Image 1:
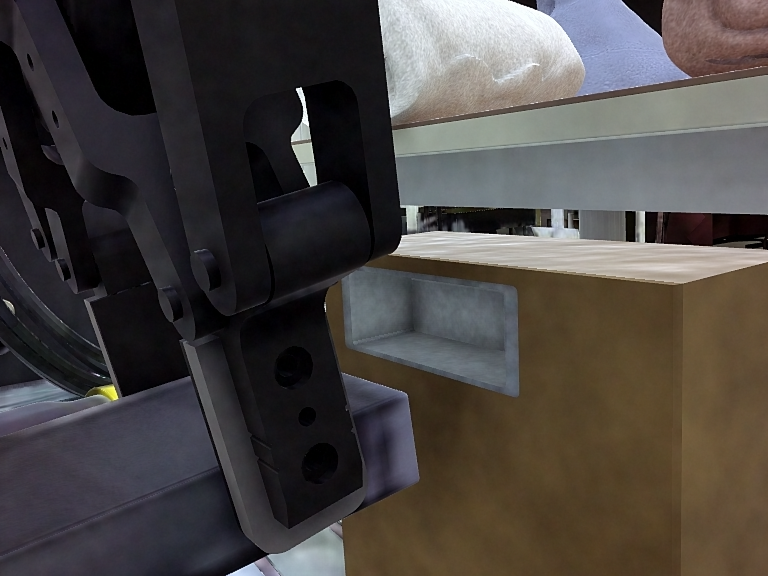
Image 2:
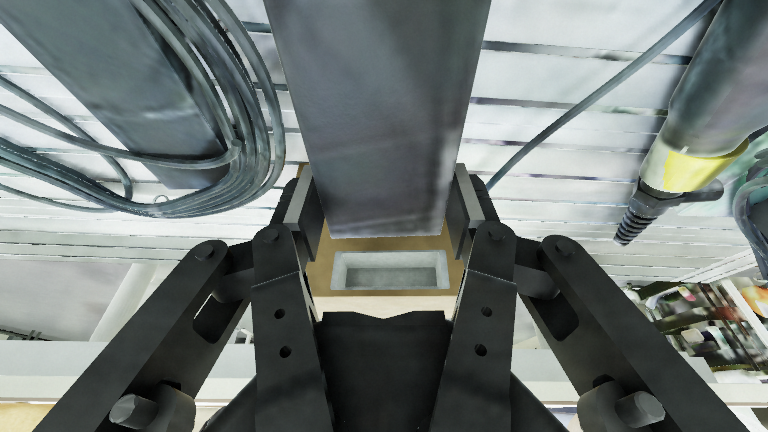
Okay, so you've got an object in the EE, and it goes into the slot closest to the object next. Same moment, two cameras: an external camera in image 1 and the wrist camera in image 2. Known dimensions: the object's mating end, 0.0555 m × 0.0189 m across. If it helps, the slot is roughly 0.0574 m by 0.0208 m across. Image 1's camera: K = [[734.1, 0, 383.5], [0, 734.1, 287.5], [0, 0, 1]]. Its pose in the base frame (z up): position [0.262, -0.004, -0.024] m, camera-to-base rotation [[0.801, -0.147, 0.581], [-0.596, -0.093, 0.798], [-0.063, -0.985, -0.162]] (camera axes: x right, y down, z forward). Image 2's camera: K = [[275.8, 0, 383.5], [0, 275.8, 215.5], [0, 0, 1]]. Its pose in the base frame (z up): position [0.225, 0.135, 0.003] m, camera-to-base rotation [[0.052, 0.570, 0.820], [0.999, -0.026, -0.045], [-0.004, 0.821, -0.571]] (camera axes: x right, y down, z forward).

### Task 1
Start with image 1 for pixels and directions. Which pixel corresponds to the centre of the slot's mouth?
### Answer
[417, 321]

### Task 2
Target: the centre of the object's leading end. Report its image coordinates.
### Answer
[337, 407]

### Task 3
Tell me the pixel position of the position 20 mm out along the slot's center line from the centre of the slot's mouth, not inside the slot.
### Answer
[348, 337]

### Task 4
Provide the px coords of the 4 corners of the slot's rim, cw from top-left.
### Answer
[347, 269], [503, 291], [507, 388], [352, 344]

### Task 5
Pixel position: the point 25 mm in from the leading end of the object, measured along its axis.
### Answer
[235, 449]

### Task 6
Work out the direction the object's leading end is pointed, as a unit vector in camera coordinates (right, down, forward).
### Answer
[0.79, -0.25, 0.57]

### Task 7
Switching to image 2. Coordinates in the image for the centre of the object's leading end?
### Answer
[385, 222]

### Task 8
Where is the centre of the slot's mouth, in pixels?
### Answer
[389, 269]

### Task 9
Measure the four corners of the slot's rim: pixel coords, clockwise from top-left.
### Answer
[340, 253], [439, 251], [443, 286], [337, 287]

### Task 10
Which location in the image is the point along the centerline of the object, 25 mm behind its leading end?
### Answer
[382, 187]

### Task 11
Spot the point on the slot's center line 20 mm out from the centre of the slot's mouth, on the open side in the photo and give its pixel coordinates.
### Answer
[388, 252]

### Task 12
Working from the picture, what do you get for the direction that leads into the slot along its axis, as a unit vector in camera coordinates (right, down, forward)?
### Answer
[0.05, 0.57, 0.82]

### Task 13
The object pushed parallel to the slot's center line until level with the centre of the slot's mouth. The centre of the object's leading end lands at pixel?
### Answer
[387, 246]

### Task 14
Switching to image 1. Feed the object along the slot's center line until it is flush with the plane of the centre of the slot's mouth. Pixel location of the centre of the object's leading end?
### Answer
[424, 382]

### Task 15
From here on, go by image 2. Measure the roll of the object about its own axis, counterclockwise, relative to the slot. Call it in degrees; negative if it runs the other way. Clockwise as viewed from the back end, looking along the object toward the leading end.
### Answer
0.8

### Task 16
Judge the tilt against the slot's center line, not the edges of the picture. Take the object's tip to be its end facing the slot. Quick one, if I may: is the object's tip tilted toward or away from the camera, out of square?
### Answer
Toward

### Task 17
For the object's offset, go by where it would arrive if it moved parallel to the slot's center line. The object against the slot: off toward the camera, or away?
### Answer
away

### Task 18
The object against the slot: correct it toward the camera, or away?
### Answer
toward the camera

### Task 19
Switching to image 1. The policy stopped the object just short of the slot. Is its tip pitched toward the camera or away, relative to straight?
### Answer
Its tip is pitched toward the camera.
